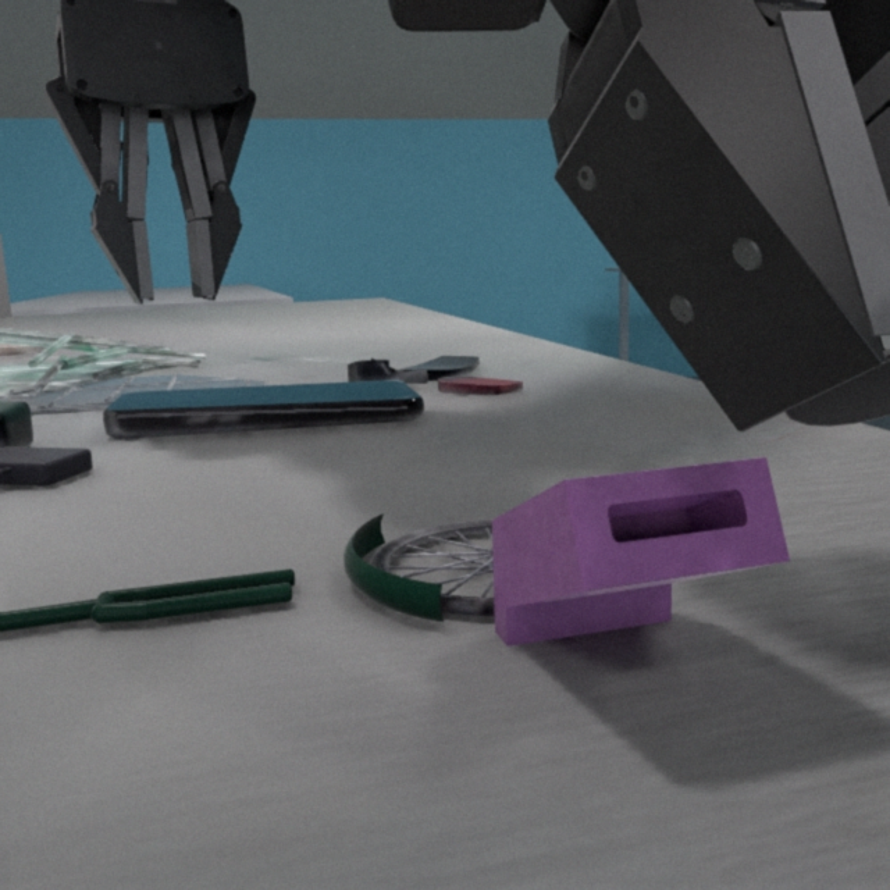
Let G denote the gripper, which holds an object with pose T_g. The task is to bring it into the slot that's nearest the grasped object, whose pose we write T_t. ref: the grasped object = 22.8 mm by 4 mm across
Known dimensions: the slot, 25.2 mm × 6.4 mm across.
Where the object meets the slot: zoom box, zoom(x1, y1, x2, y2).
zoom(450, 240, 890, 680)
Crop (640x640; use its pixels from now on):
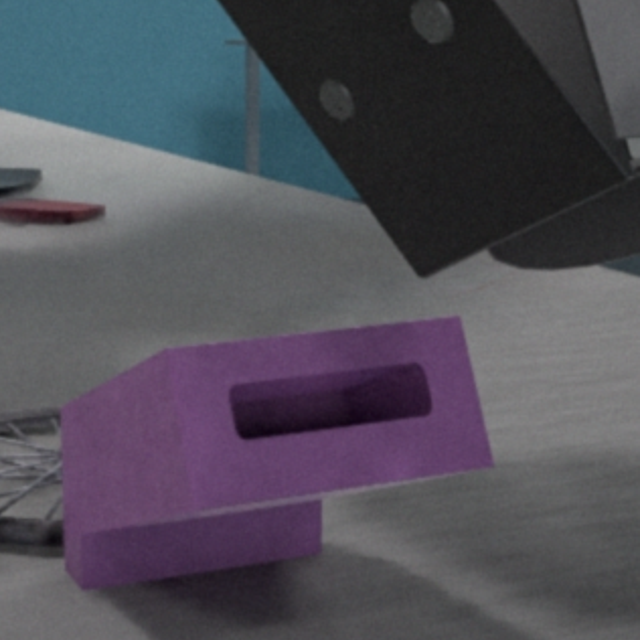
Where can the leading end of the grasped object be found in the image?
(541, 255)
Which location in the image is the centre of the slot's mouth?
(332, 400)
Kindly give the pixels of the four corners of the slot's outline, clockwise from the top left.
(226, 385), (423, 361), (434, 415), (237, 441)
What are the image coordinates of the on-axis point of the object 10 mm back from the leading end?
(606, 201)
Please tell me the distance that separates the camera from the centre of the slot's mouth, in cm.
15.3 cm
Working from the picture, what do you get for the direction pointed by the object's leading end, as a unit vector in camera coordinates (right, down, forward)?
[-0.18, 0.43, 0.88]
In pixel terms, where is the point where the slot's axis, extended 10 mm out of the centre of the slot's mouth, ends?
(376, 385)
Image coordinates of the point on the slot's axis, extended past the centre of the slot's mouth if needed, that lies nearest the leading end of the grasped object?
(509, 341)
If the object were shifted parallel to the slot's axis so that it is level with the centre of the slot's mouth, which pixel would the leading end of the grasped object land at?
(361, 331)
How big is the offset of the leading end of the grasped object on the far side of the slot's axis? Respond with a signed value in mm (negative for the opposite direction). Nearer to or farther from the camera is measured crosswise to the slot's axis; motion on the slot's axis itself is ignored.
7.0
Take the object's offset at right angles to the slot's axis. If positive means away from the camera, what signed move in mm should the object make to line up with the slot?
-7.0 mm
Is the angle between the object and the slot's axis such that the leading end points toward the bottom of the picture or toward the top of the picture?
down
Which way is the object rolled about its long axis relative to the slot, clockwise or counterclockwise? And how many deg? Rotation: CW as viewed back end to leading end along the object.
3.9° clockwise
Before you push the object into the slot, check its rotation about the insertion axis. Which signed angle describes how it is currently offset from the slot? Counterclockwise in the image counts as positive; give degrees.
-3.9°
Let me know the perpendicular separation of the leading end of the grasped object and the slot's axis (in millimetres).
9.3
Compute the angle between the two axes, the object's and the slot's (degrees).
12.2
